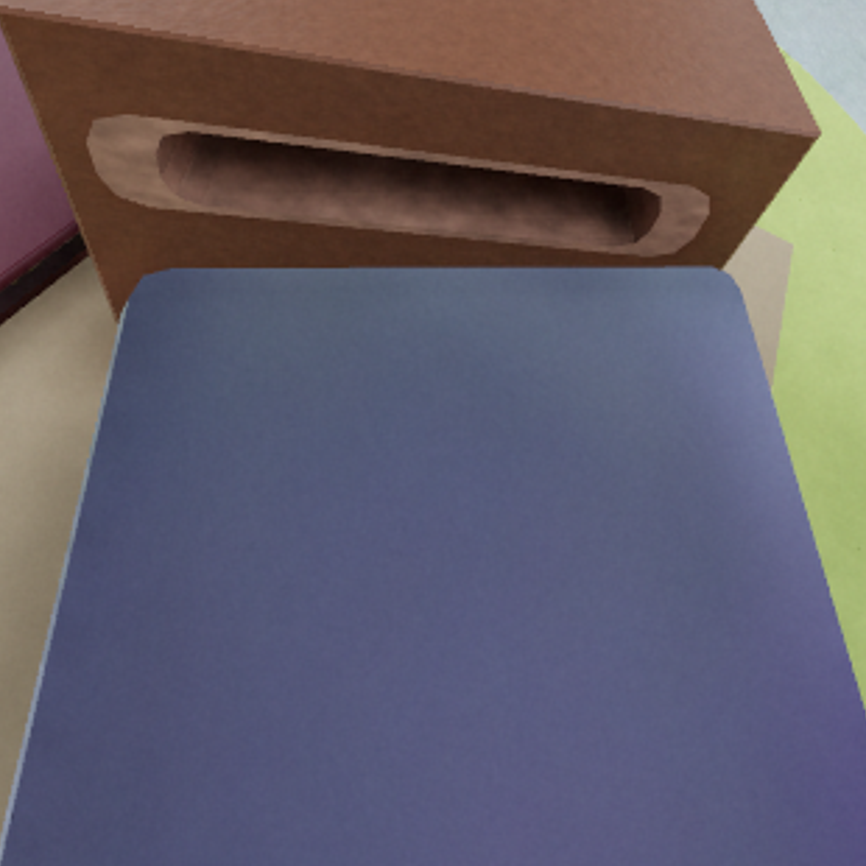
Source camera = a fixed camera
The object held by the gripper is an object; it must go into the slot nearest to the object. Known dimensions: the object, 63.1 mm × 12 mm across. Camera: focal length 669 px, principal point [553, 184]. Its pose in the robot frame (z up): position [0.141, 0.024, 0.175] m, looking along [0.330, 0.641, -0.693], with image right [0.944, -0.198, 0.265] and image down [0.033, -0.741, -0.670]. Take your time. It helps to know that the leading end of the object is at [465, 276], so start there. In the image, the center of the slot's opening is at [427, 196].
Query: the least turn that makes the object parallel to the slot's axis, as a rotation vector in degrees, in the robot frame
[-9, 1, -6]
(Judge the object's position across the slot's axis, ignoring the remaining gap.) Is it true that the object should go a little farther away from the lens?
Yes
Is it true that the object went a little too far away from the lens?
No
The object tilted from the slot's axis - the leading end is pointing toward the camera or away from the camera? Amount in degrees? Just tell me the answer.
10° toward
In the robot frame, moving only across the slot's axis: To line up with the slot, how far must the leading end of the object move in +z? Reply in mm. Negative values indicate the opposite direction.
-6
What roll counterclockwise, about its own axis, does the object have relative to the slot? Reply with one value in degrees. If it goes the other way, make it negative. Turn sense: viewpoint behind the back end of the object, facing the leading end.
0
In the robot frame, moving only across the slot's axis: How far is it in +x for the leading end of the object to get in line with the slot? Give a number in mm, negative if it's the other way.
-4
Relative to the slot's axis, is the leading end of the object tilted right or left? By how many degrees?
5° left
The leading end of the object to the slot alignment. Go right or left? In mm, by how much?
5 mm left
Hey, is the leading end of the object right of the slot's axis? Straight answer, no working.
yes
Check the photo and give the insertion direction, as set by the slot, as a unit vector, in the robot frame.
[0.13, 0.99, 0.00]
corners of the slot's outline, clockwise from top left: [148, 126], [672, 191], [639, 249], [166, 201]
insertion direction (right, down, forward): [-0.07, -0.73, 0.68]
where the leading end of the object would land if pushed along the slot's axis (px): [467, 167]
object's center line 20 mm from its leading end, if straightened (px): [462, 462]
